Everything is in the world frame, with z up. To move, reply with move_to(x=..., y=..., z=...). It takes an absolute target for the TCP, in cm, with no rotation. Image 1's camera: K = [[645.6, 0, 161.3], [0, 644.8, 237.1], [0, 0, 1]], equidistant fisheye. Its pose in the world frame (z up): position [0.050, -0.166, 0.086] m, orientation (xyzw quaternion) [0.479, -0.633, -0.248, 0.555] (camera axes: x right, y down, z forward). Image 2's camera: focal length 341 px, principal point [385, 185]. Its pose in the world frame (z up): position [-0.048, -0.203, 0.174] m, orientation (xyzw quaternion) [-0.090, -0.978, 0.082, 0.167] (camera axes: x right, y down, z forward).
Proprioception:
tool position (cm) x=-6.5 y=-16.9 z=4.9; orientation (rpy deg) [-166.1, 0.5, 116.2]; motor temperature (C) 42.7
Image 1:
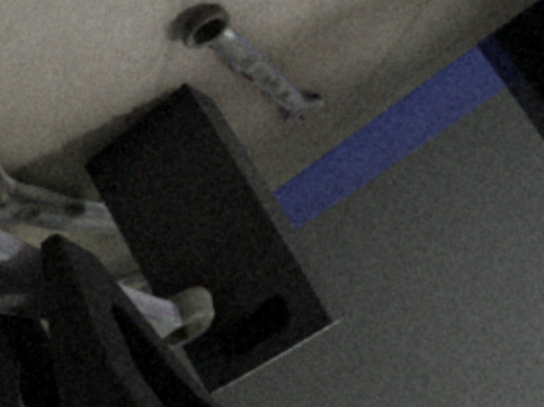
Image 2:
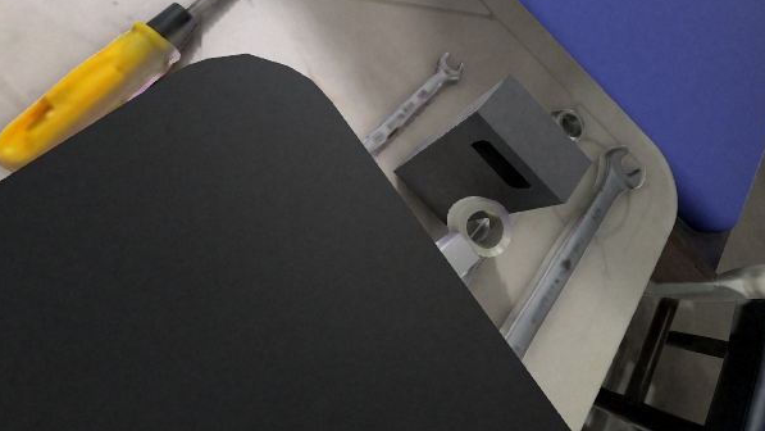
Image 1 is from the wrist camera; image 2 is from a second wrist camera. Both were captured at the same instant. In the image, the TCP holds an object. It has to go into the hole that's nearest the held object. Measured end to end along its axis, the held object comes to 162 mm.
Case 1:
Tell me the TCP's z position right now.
4.9

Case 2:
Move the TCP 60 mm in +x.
move_to(x=-0.5, y=-16.9, z=4.9)
